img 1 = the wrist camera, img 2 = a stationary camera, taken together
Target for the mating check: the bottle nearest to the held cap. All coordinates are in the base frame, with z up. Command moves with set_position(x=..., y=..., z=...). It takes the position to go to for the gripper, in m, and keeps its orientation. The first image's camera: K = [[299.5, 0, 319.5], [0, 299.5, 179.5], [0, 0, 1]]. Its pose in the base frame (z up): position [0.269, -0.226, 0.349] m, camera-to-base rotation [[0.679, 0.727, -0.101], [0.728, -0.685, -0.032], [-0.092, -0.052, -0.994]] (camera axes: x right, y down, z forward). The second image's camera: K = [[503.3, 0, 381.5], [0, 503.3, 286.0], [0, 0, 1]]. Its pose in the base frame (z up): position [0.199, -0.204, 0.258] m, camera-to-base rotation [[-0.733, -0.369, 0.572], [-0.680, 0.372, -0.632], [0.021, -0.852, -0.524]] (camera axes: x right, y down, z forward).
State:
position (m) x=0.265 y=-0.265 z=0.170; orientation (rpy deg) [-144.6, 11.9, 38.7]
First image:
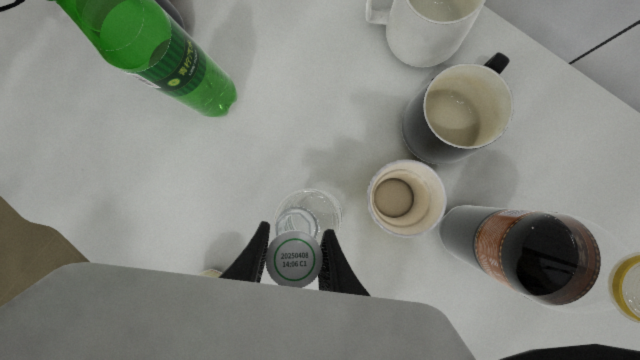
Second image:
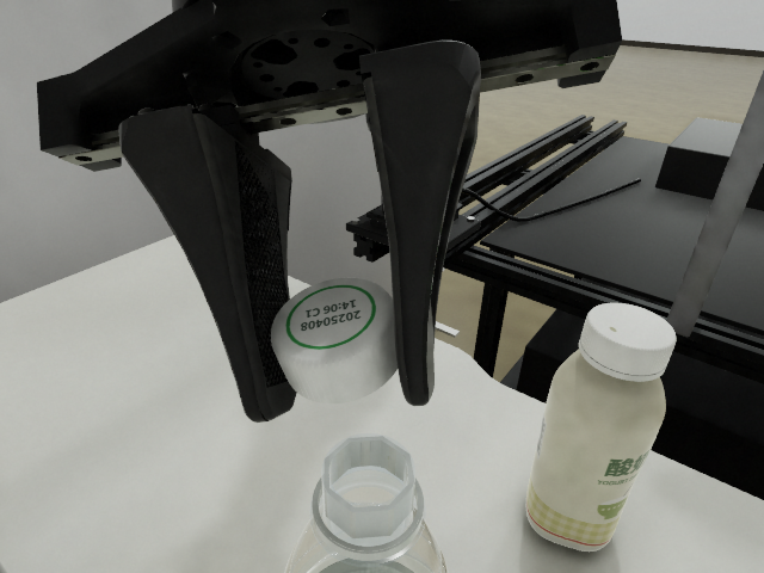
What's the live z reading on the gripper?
0.170 m
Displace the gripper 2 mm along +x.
set_position(x=0.267, y=-0.265, z=0.170)
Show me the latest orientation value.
[-144.6, 11.9, 38.7]
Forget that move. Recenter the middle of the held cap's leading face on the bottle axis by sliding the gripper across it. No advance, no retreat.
set_position(x=0.252, y=-0.261, z=0.170)
